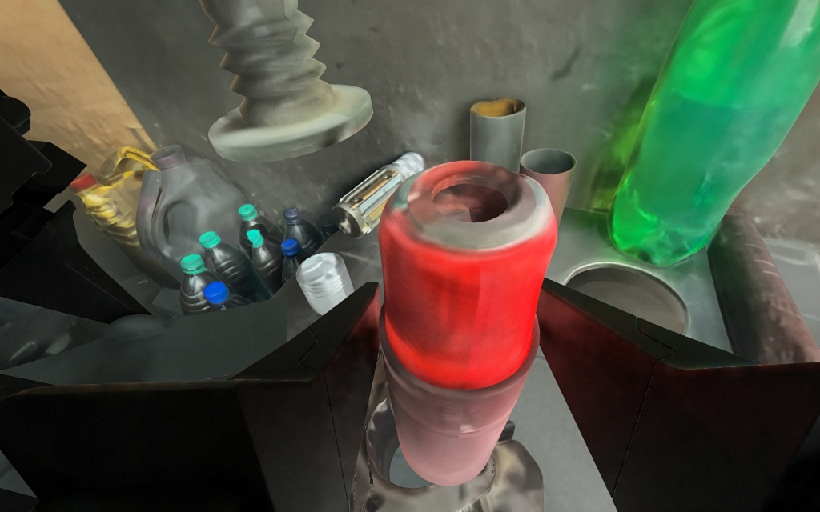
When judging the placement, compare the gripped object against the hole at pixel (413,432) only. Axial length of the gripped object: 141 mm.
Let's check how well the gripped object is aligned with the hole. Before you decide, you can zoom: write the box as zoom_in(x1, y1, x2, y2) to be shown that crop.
zoom_in(200, 52, 660, 512)
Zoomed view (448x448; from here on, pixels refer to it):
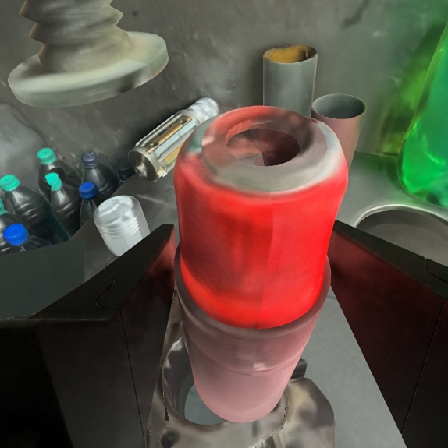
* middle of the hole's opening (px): [208, 370]
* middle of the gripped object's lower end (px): [238, 368]
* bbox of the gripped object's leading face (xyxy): [193, 324, 284, 422]
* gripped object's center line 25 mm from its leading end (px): [240, 349]
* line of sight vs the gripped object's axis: 18°
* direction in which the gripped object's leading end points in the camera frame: [0.03, 0.71, 0.71]
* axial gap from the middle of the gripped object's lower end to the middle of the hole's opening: 4.2 mm
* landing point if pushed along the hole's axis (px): [239, 371]
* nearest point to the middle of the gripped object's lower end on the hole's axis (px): [207, 367]
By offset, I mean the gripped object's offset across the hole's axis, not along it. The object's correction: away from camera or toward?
Away from the camera.
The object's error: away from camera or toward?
Toward the camera.
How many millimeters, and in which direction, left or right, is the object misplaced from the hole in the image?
15.5 mm, right
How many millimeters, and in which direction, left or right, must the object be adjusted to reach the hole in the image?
15.5 mm, left
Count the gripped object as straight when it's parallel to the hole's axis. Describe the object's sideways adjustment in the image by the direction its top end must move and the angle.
Left, 5°
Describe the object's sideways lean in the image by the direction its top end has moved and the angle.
Right, 5°
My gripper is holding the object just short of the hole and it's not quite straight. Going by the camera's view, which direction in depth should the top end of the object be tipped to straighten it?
Away from the camera
